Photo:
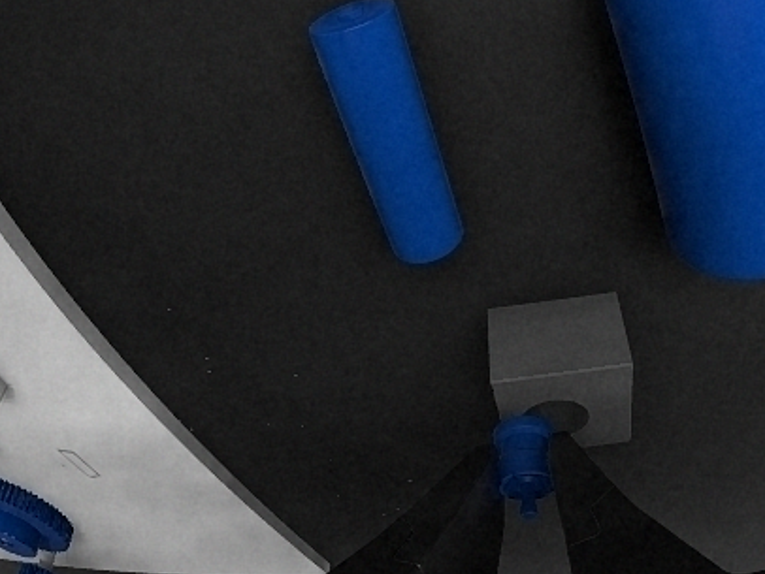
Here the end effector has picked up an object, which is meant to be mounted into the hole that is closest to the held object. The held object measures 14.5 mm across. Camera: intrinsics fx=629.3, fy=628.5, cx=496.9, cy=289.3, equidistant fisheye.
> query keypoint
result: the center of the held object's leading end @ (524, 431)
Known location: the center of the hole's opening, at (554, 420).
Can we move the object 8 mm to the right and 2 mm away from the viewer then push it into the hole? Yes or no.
Yes. It's already straight, so go ahead.
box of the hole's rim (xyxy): [520, 400, 589, 438]
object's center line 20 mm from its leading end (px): (528, 507)
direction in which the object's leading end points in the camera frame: [-0.03, -0.69, 0.73]
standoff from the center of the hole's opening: 4 mm
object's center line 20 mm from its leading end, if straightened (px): (529, 507)
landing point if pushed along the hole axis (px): (523, 419)
